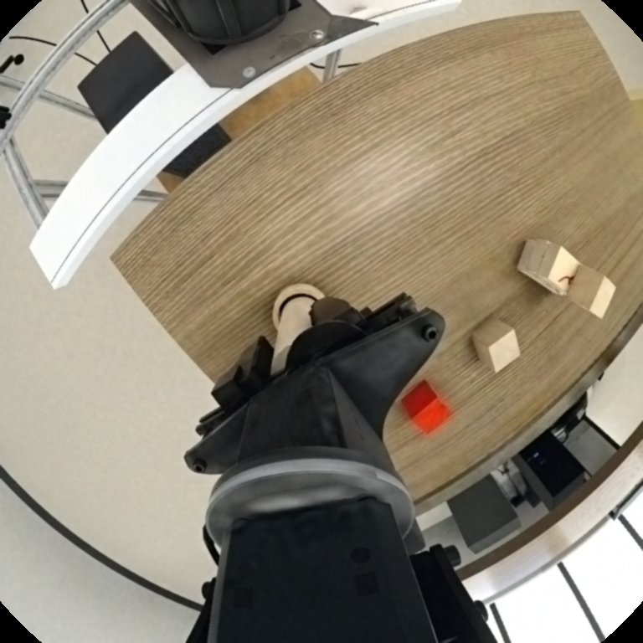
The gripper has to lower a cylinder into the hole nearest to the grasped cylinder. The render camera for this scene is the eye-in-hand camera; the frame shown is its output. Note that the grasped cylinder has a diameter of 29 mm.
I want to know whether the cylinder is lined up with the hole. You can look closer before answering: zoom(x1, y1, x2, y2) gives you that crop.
zoom(250, 270, 350, 370)
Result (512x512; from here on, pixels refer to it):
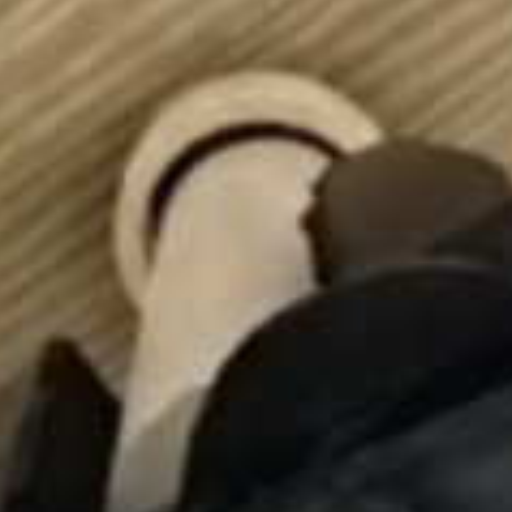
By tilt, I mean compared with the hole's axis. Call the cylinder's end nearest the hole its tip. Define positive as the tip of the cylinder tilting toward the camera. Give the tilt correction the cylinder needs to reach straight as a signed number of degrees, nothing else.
4
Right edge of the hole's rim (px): (382, 236)
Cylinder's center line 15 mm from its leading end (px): (269, 273)
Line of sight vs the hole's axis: 18°
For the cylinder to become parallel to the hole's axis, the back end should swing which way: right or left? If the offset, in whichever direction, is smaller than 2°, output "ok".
ok
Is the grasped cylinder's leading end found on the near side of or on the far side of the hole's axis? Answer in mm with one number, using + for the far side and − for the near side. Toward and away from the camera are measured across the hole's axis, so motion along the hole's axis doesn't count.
0
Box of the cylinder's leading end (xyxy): [160, 138, 374, 343]
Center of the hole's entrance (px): (262, 237)
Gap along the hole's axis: 2 mm
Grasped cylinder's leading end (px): (267, 243)
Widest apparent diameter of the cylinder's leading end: 214 px
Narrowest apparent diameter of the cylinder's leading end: 204 px
